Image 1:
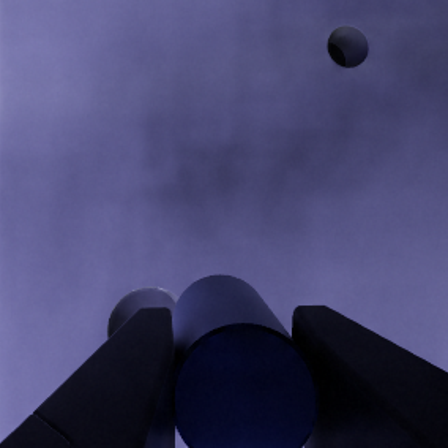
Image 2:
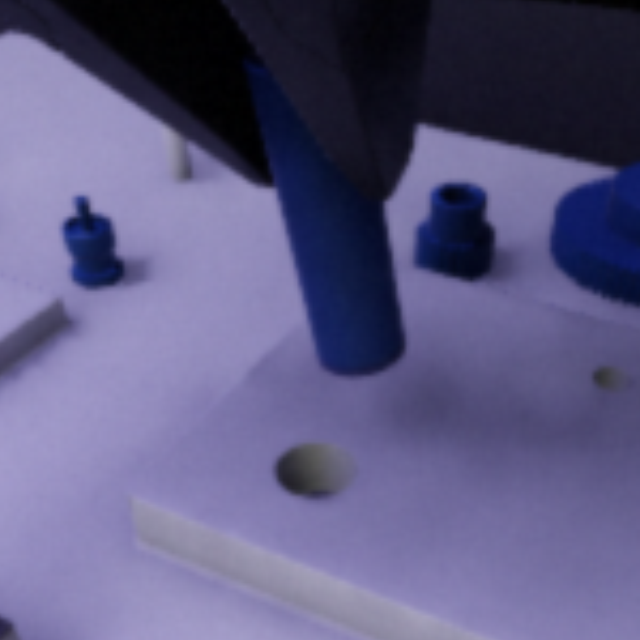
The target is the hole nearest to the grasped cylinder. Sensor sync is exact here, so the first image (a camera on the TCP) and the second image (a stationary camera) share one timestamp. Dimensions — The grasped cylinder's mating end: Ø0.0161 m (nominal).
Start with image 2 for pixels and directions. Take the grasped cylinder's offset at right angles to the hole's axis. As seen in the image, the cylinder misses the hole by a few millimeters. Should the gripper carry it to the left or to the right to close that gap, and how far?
To the left, 9.3 mm
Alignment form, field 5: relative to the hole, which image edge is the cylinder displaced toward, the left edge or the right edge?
Right edge
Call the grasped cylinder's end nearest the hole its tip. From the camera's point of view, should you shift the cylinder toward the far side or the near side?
The far side
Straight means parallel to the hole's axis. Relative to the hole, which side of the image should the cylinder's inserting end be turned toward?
Left
